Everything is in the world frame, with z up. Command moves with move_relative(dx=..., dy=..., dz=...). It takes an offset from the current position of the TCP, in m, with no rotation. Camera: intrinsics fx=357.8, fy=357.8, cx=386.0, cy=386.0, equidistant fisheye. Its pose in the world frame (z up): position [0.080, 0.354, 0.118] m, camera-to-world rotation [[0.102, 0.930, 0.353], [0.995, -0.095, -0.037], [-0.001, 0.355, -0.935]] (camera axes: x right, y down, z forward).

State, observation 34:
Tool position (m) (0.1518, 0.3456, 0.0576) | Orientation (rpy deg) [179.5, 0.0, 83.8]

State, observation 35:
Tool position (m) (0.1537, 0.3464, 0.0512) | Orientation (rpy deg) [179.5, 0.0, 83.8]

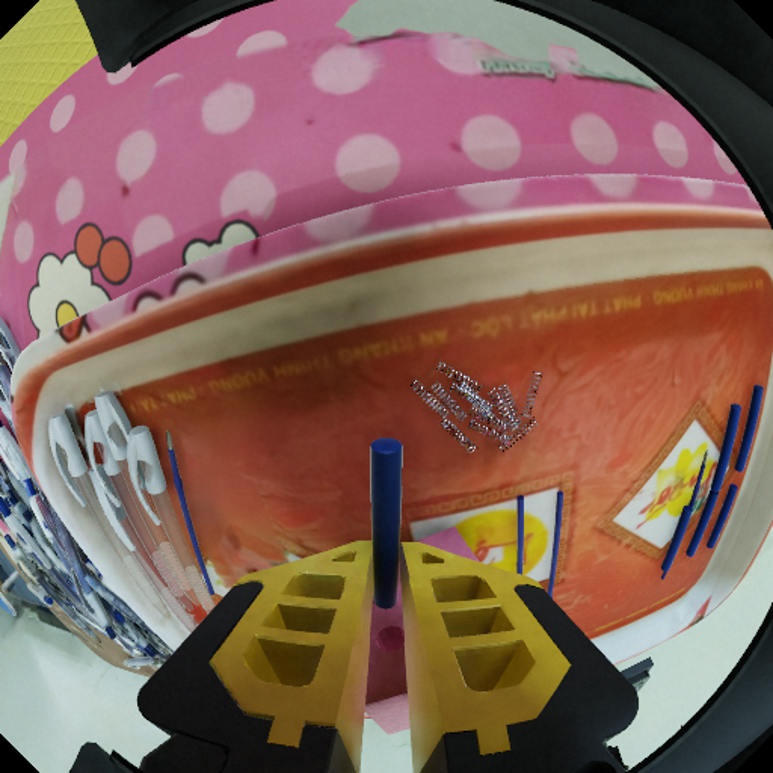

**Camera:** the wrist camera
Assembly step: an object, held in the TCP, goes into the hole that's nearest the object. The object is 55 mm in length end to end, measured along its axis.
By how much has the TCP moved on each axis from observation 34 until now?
(0.0019, 0.0008, -0.0064)
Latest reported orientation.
[179.5, 0.0, 83.8]
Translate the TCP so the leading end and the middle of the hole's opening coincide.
move_relative(dx=0.0216, dy=-0.0004, dz=0.0015)
